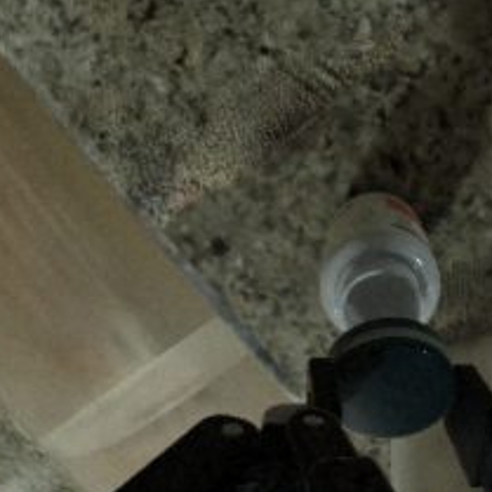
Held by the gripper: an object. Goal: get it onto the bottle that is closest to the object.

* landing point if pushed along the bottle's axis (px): [383, 318]
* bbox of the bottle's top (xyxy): [339, 270, 424, 348]
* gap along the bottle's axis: 38.1 mm

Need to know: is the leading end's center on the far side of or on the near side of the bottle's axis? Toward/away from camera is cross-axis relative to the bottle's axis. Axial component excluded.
far side

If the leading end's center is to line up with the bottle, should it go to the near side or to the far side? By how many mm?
near side, 3.2 mm
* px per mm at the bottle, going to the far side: 2.5
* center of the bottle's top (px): [382, 310]

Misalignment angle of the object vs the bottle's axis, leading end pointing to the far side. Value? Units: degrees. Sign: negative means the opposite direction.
-14
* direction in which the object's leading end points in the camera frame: [0.08, -0.57, 0.82]
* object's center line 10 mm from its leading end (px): [390, 389]
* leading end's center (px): [387, 367]
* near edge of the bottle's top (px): [378, 270]
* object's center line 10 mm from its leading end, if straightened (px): [388, 383]
